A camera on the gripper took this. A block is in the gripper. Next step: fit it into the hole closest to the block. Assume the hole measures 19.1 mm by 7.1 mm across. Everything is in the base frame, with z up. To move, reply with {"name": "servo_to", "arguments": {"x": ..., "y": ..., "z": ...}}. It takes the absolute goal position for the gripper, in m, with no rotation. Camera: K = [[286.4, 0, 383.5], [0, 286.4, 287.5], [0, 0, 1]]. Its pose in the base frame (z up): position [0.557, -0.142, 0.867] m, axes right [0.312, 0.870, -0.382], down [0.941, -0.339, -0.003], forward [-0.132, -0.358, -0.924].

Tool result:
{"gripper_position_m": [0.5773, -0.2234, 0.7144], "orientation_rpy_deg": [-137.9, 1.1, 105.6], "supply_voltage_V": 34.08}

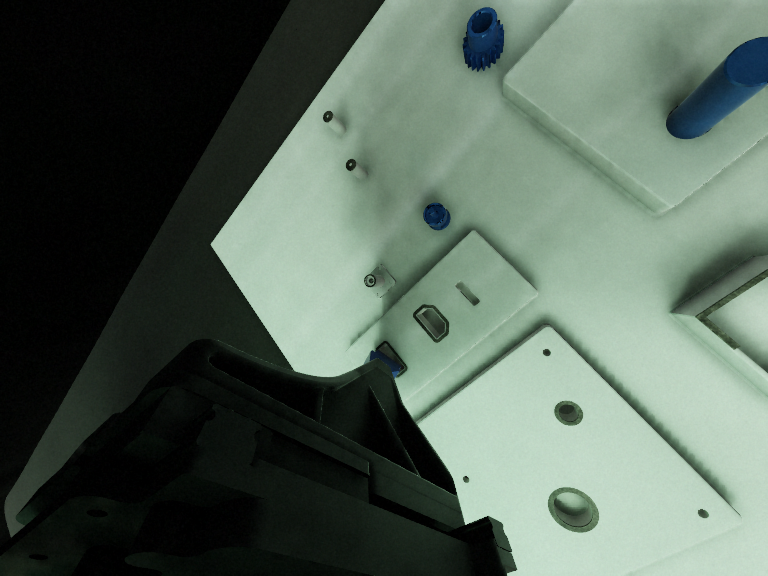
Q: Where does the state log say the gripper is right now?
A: [0.5773, -0.2234, 0.7144]
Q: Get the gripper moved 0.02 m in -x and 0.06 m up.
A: {"name": "servo_to", "arguments": {"x": 0.5573, "y": -0.2234, "z": 0.7744}}
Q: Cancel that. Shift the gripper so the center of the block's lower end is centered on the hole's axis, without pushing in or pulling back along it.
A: {"name": "servo_to", "arguments": {"x": 0.5764, "y": -0.2209, "z": 0.7144}}
